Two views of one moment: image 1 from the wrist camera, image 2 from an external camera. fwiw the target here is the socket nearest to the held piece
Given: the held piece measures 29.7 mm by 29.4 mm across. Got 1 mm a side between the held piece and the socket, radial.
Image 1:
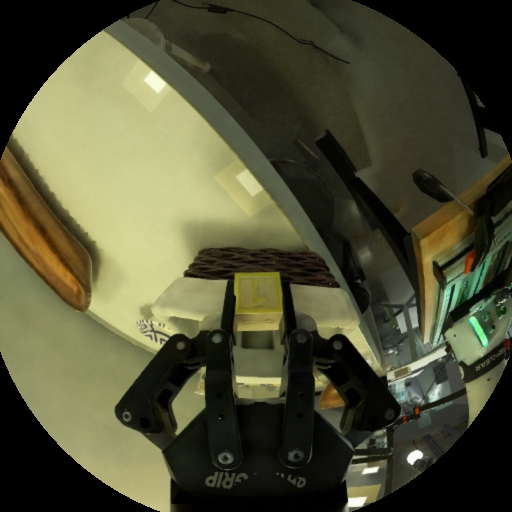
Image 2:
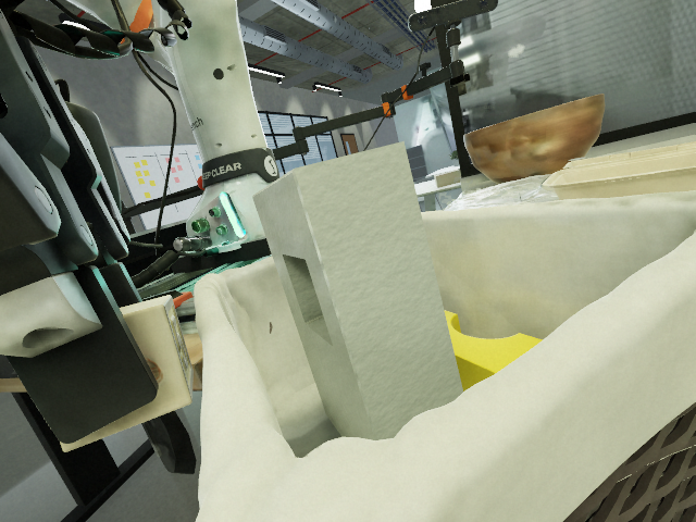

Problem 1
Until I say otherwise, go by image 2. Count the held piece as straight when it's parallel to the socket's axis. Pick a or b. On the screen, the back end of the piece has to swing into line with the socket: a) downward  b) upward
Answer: a

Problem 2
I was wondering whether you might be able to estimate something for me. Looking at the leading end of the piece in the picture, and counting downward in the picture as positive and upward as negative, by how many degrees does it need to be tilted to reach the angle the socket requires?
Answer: -5°

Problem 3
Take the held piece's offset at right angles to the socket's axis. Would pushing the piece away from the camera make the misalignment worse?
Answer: No

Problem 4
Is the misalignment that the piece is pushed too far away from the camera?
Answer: No

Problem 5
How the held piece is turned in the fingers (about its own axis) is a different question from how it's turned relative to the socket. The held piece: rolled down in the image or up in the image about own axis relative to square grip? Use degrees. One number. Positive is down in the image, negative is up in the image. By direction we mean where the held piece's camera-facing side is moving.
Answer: -2

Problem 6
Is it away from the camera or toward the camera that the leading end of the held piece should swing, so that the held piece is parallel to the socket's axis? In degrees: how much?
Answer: toward, 2°

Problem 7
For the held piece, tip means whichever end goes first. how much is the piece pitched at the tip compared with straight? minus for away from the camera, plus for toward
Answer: -2°

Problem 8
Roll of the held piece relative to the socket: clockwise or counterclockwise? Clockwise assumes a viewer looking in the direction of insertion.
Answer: counterclockwise

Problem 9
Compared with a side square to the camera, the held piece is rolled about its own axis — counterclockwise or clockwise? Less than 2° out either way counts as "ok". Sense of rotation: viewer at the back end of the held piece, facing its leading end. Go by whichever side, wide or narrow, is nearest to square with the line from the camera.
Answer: clockwise

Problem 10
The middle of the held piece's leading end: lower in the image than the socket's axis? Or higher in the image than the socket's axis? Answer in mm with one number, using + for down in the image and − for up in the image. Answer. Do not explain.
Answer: -1.2

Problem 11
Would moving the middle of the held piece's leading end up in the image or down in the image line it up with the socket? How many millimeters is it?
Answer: down, 1.2 mm
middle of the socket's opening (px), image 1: (258, 333)
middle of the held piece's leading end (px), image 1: (257, 312)
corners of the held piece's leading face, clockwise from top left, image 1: (237, 295), (275, 294), (278, 330), (237, 331)
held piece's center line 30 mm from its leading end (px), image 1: (258, 291)
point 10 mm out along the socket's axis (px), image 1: (258, 329)
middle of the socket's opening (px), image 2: (305, 296)
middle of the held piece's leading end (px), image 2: (181, 343)
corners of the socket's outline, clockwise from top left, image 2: (282, 254), (305, 259), (333, 346), (305, 324)
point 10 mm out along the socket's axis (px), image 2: (280, 306)
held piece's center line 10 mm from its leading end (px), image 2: (145, 354)
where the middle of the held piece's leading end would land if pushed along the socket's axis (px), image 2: (305, 292)
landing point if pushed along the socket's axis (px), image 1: (255, 335)
